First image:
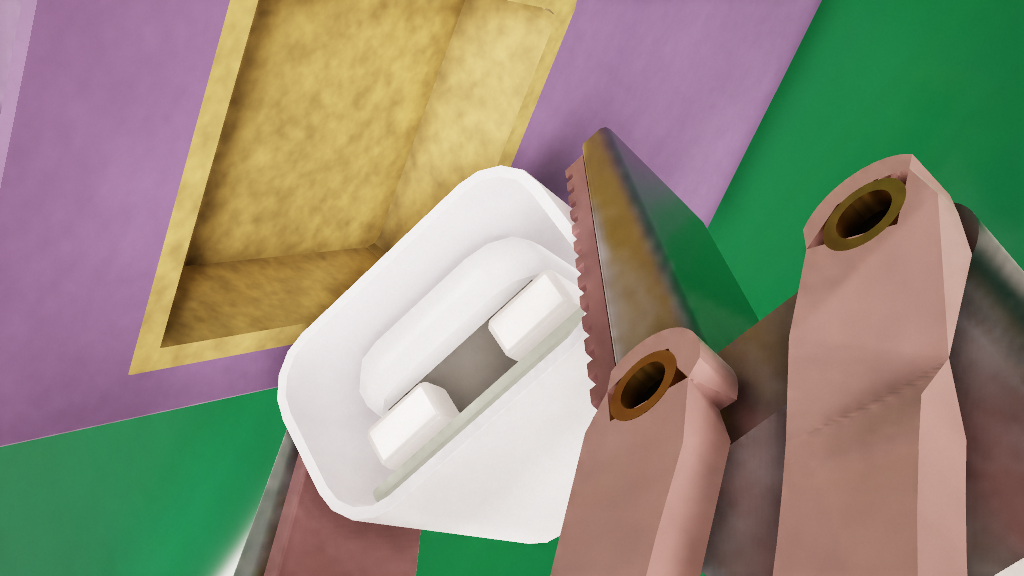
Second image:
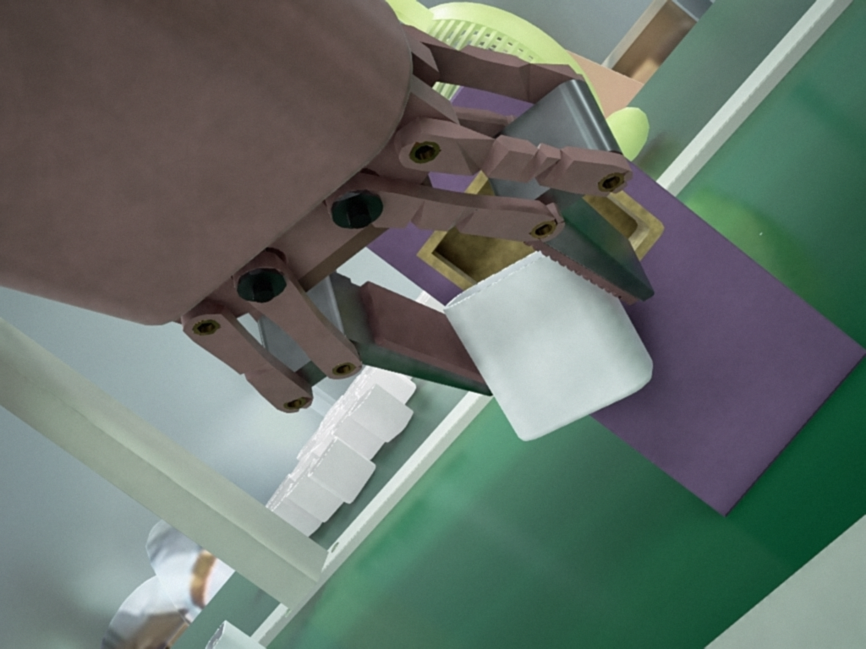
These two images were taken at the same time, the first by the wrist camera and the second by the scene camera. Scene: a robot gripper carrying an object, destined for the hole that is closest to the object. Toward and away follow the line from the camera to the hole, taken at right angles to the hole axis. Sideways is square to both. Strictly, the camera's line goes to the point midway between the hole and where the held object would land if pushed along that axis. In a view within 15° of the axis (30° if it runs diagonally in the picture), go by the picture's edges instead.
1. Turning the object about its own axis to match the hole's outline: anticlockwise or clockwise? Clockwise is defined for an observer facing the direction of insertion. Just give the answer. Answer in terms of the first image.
Anticlockwise
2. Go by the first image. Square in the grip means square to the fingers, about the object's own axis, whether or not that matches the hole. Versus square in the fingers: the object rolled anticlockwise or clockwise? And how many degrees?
6 degrees clockwise
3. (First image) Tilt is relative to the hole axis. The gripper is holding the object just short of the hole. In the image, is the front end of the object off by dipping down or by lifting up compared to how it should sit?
up
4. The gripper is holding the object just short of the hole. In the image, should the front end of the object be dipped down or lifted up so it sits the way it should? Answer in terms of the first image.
down
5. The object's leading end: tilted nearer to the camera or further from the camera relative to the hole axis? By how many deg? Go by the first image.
3 degrees further
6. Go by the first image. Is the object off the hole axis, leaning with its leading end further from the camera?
Yes
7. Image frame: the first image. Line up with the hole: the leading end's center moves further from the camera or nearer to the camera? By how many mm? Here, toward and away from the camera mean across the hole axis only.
23.9 mm nearer
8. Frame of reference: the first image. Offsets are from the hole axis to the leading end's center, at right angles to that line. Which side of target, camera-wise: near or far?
Far.
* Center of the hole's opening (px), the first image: [375, 164]
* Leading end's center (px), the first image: [471, 307]
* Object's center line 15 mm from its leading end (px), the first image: [523, 386]
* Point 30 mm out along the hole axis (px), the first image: [542, 288]
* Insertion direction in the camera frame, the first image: [-0.70, -0.53, 0.49]
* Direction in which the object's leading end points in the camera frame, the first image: [-0.49, -0.70, 0.52]
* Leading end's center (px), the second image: [556, 324]
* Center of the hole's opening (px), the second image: [542, 240]
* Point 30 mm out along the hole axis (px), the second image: [555, 251]
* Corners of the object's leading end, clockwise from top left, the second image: [468, 288], [572, 231], [646, 362], [540, 413]
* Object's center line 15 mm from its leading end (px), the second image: [549, 337]
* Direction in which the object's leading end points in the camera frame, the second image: [0.26, -0.24, 0.94]
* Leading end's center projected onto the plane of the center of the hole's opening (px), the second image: [551, 318]
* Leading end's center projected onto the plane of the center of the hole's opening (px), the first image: [424, 270]
